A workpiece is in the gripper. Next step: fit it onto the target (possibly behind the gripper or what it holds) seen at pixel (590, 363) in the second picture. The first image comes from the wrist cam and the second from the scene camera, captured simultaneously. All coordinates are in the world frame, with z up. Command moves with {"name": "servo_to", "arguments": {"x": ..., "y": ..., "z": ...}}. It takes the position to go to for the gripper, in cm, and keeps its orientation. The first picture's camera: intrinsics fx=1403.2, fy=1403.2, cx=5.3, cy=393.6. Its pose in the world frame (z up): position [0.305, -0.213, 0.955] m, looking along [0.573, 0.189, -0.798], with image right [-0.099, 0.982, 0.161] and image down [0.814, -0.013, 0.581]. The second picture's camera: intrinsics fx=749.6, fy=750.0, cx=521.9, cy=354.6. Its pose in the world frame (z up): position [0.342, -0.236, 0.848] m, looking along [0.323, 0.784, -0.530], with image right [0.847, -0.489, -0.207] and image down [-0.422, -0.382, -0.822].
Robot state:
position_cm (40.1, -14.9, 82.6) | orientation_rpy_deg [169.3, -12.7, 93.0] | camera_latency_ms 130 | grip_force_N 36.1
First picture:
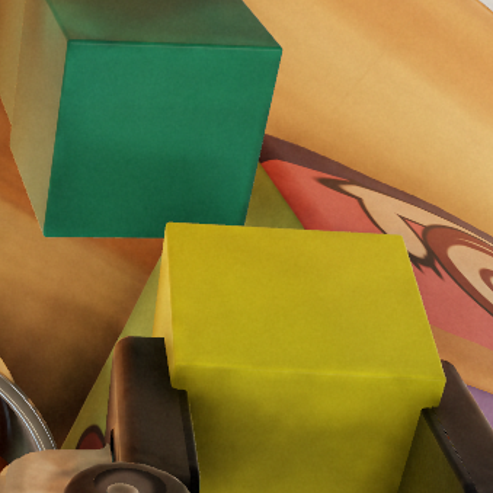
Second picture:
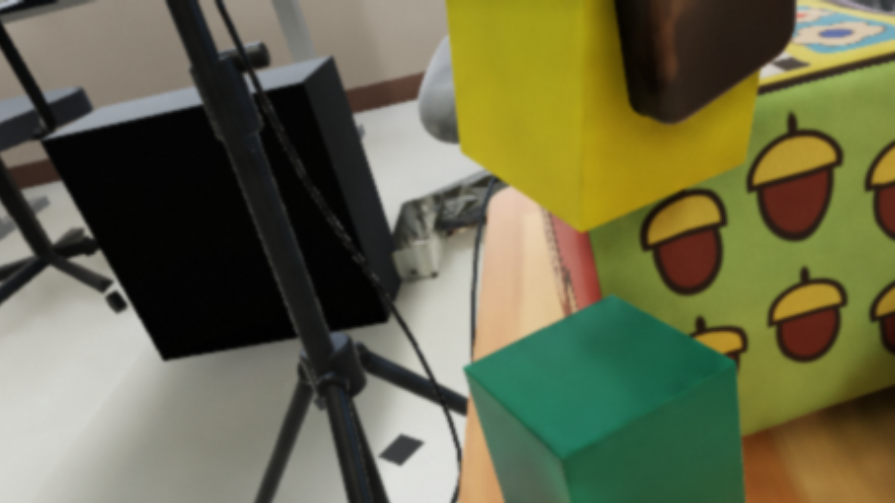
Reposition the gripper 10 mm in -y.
{"name": "servo_to", "arguments": {"x": 40.1, "y": -15.9, "z": 82.6}}
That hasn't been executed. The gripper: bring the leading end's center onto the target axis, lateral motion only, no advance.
{"name": "servo_to", "arguments": {"x": 38.8, "y": -15.9, "z": 82.6}}
